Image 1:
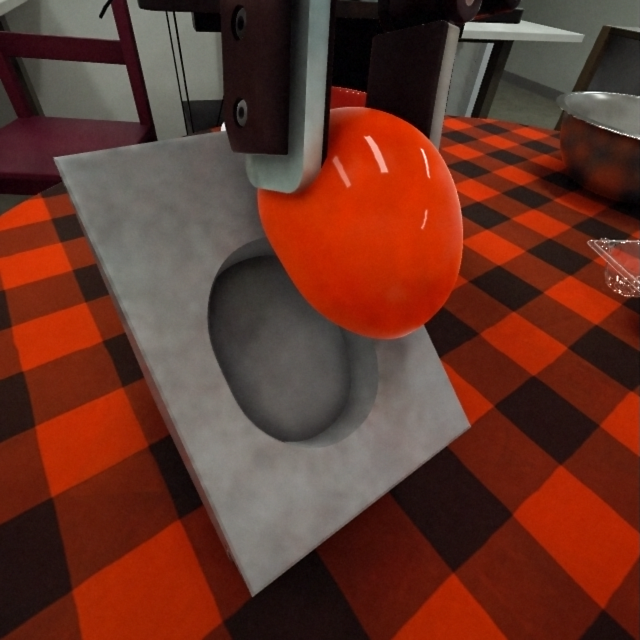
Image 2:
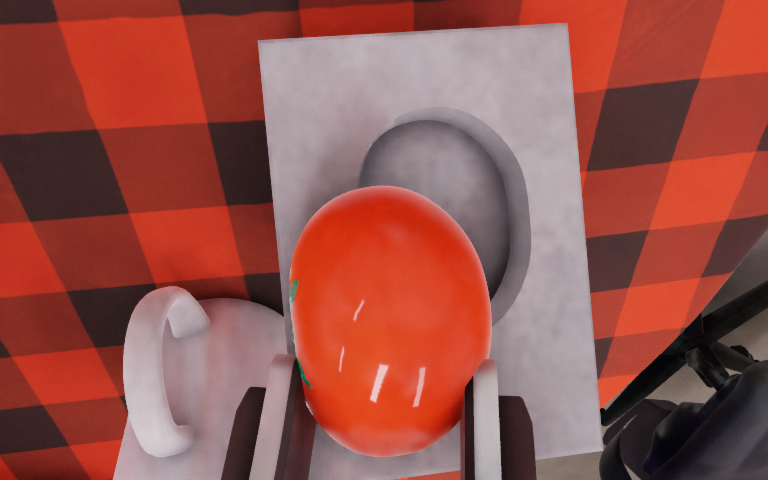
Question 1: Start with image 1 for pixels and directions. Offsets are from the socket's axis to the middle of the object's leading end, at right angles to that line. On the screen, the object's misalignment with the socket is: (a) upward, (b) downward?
(a) upward
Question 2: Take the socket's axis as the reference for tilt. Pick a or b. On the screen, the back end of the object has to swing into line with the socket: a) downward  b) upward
a
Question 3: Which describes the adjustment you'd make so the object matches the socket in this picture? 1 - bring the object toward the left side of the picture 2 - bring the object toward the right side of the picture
1
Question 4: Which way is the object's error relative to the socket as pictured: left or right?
Right
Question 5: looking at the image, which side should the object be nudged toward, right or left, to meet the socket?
left
